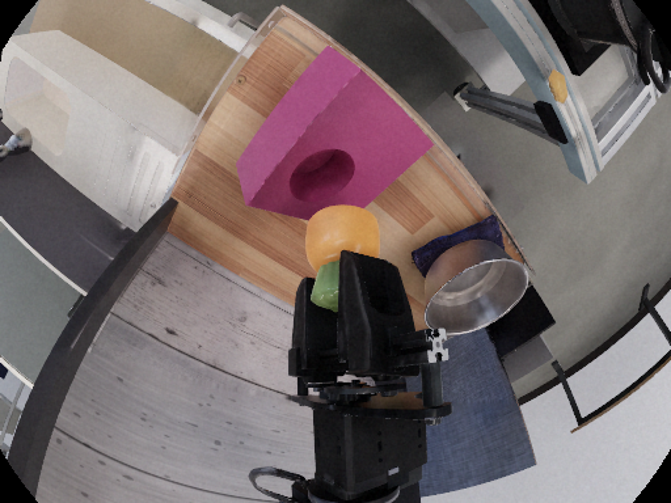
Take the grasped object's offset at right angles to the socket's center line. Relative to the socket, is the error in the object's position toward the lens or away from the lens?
Away from the lens
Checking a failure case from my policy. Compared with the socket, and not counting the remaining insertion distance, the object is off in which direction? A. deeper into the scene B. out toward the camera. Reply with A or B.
A
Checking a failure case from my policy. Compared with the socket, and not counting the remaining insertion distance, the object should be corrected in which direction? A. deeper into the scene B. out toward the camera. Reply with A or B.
B
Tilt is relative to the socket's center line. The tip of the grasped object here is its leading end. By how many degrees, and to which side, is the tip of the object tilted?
21° to the right
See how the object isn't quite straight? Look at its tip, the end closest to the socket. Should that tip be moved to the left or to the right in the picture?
Left
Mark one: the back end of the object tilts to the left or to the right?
left
